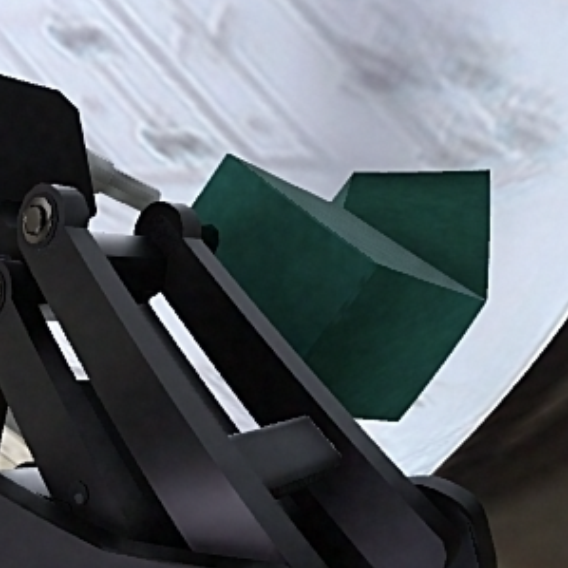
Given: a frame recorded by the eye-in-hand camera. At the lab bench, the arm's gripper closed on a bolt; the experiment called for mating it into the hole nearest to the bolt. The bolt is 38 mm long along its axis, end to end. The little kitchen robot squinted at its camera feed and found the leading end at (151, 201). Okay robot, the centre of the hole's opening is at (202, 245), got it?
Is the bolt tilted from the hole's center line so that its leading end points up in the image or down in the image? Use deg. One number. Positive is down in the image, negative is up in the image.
1
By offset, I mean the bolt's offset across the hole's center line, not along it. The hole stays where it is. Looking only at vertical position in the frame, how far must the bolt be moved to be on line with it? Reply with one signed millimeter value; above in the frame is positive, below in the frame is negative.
-3.5 mm
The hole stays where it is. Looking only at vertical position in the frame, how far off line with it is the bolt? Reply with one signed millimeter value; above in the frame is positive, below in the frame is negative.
+3.5 mm
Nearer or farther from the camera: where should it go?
nearer
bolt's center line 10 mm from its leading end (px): (101, 177)
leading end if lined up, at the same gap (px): (145, 222)
